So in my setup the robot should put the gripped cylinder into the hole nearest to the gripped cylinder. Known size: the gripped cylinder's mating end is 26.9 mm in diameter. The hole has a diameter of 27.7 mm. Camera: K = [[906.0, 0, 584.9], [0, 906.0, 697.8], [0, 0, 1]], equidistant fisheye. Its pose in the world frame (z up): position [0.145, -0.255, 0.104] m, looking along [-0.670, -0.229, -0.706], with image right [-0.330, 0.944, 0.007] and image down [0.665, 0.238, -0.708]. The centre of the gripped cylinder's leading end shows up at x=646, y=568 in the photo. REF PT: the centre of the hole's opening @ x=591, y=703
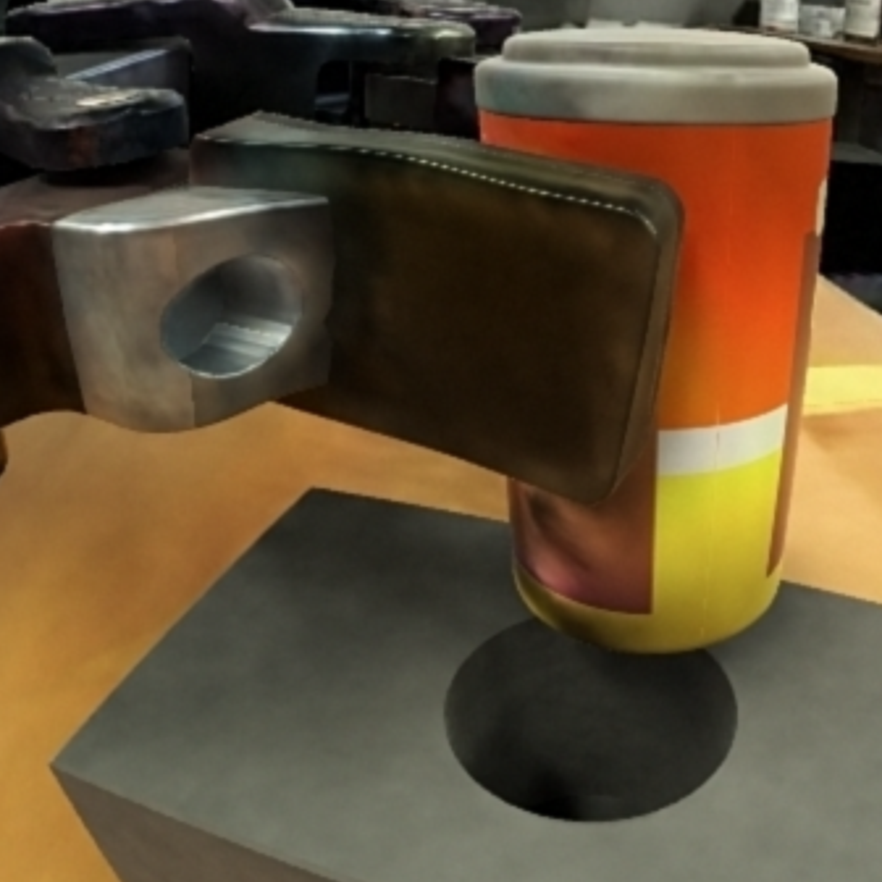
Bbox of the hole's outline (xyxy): [444, 609, 737, 822]
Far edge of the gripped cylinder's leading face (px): x=647, y=497
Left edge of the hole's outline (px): x=444, y=697
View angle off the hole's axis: 45°
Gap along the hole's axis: 5.5 mm
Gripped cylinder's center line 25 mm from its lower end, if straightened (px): x=660, y=336
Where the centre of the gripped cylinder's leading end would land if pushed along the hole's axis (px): x=644, y=610
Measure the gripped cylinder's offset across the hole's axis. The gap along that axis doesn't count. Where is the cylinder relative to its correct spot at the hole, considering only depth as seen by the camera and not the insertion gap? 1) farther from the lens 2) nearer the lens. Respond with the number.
1
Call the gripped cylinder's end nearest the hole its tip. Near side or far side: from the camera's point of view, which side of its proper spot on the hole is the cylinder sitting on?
Far side
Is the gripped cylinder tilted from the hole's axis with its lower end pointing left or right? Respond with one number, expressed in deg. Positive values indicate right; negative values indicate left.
1
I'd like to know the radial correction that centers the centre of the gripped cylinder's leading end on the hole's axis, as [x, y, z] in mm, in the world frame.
[14.7, -0.8, 0.0]
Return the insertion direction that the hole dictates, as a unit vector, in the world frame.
[0.00, 0.00, -1.00]
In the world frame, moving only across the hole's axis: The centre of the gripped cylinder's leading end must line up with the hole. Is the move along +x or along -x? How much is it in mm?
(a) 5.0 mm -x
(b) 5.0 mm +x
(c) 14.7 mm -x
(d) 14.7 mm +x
d
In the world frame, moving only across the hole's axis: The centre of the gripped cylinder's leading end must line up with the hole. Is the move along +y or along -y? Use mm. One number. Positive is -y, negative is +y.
0.8
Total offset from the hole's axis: 14.8 mm
